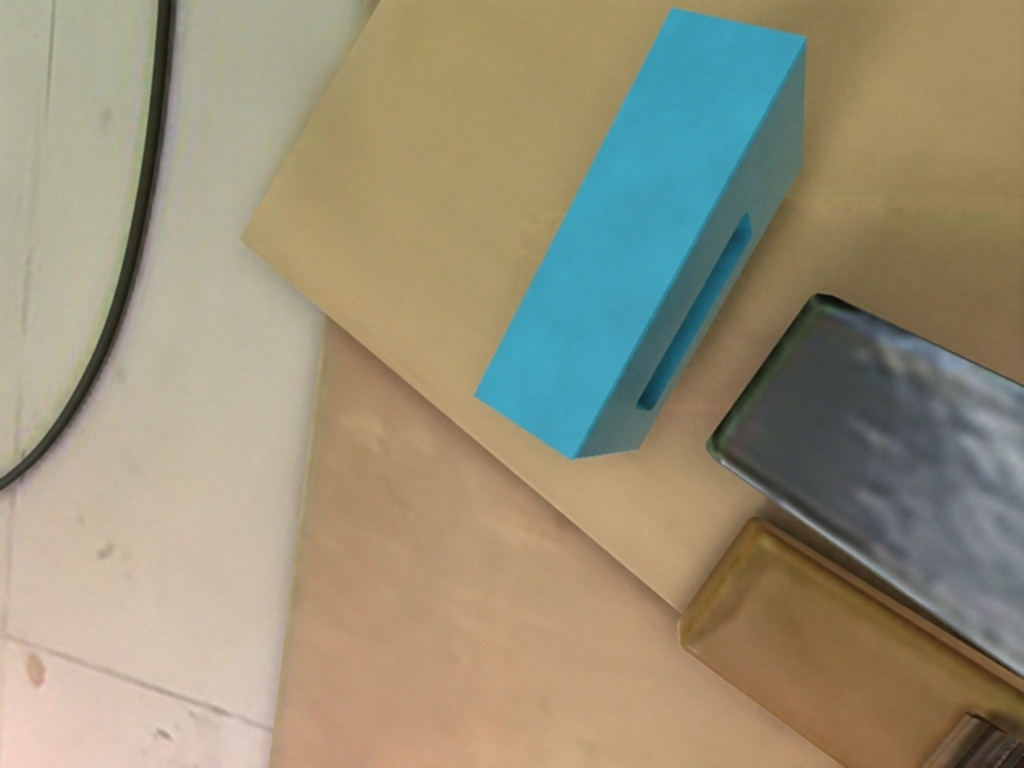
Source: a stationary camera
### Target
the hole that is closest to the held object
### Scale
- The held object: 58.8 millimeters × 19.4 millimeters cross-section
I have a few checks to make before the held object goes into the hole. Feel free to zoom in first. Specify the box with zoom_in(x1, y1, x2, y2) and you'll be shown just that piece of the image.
zoom_in(414, 110, 1024, 720)
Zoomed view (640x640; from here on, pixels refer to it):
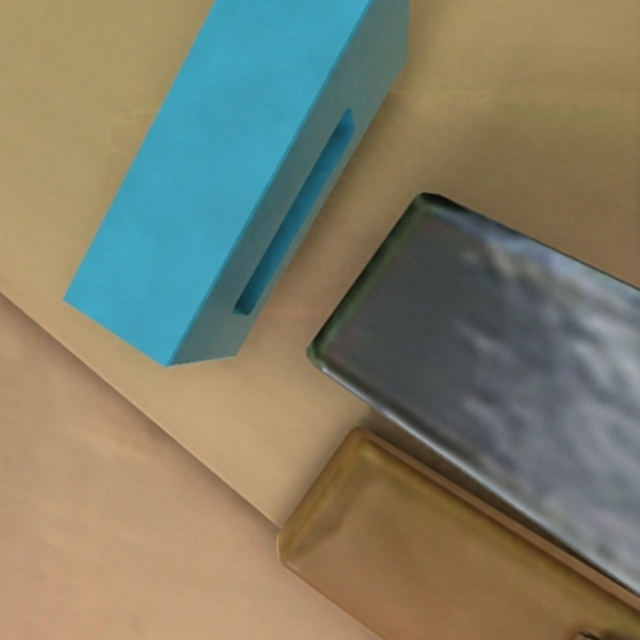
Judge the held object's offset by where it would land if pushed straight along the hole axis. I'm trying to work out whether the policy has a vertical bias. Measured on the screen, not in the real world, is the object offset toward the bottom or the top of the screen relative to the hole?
Bottom
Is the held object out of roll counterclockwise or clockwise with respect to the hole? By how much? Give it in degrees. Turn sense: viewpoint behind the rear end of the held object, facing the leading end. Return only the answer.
1 degree counterclockwise
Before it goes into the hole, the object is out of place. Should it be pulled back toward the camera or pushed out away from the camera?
Pulled back
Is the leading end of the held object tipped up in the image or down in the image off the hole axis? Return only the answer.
up
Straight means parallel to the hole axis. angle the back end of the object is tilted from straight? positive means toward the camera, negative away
+7°
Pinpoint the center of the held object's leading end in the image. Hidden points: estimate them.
(363, 278)
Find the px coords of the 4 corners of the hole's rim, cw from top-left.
(349, 103), (355, 131), (249, 315), (230, 313)
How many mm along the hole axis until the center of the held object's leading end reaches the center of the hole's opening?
22 mm
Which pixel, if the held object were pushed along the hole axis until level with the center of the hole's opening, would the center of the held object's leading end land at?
(295, 244)
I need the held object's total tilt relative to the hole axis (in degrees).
8
